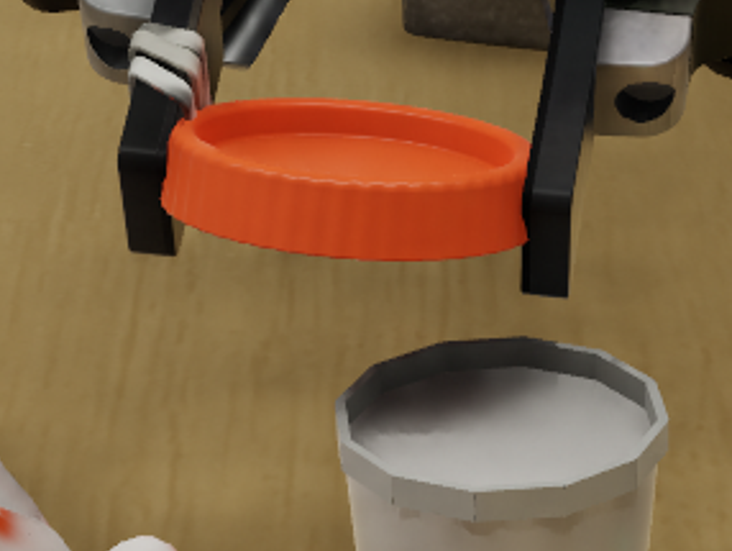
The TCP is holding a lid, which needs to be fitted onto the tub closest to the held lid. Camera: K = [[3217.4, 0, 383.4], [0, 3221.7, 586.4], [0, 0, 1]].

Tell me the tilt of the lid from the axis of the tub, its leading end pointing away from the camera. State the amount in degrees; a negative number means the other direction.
-10
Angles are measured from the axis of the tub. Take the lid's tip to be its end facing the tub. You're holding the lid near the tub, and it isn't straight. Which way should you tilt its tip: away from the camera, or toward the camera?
away
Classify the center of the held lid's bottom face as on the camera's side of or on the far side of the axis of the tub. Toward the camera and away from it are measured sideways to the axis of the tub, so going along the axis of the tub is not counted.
far side
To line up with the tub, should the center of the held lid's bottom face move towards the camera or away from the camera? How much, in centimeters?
towards, 1.5 cm
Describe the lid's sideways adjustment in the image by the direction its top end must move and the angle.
Left, 6°
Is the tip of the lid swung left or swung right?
It's swung left.
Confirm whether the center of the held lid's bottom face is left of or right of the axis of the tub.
left
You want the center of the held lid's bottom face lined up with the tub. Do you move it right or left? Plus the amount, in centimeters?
right, 2.0 cm
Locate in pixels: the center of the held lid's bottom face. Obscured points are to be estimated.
[349, 212]
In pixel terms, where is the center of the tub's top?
[500, 410]
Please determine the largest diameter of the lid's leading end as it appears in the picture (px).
380 px
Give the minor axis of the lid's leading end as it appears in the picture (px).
91 px
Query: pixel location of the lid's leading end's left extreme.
[159, 197]
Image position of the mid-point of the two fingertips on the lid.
[340, 246]
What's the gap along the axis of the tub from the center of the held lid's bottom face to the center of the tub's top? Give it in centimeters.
2.3 cm
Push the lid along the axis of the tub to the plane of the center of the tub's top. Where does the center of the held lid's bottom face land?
[355, 365]
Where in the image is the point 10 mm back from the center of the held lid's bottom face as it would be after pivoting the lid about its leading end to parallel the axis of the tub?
[347, 143]
